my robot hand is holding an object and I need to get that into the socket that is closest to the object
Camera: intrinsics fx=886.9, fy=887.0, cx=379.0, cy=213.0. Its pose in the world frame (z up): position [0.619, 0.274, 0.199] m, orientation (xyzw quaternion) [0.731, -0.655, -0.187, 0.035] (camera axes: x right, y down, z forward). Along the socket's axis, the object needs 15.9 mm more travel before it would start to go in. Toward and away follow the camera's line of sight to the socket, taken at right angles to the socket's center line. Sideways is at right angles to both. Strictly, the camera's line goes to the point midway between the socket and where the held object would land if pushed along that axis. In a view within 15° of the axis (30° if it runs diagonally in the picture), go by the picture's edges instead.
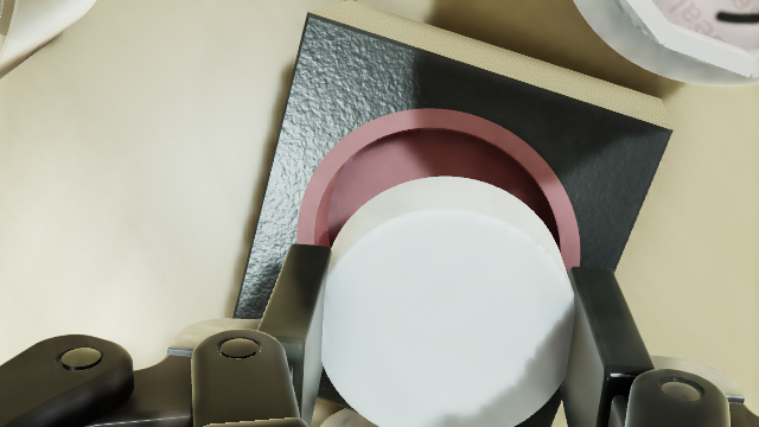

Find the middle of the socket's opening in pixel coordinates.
(433, 250)
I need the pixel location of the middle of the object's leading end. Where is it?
(443, 290)
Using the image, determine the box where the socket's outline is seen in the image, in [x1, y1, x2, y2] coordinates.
[314, 127, 560, 362]
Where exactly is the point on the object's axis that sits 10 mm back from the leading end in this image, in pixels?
(444, 314)
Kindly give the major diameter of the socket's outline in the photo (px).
250
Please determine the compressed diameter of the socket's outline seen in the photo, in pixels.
230
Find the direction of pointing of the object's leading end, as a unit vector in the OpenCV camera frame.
[0.05, -0.35, 0.94]
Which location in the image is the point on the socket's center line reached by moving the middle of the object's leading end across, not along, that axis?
(418, 279)
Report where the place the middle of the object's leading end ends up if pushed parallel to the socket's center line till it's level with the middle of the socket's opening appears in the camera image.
(456, 260)
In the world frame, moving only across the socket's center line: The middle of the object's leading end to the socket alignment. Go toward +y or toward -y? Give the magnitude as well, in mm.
4.8 mm +y
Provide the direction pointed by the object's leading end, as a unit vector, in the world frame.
[0.03, 0.19, -0.98]
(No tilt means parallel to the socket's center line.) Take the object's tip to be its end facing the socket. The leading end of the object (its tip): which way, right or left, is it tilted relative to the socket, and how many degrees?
Left, 11°
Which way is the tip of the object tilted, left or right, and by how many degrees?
Left, 11 degrees
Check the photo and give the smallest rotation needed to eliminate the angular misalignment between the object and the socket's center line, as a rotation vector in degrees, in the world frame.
[-11, 2, 0]
